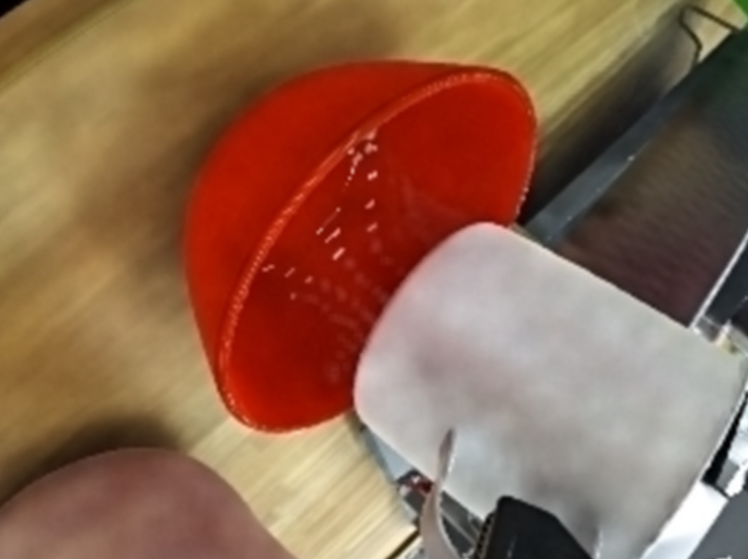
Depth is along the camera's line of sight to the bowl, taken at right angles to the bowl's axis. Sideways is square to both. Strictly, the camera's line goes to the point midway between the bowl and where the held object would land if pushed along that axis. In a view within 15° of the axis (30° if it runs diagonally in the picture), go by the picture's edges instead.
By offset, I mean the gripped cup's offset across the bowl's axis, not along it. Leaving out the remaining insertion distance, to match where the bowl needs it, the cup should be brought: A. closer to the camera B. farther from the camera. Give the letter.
A
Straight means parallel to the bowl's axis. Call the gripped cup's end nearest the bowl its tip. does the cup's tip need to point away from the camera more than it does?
no
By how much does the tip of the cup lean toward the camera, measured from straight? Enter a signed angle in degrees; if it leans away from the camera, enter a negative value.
-3.0°
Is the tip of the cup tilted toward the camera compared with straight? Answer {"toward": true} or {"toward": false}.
{"toward": false}
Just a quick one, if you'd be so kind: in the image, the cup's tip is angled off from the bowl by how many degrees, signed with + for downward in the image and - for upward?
+5.0°
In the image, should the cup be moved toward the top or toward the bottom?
Top
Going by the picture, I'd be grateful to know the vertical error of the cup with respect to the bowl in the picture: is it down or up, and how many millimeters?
Down, 5.6 mm
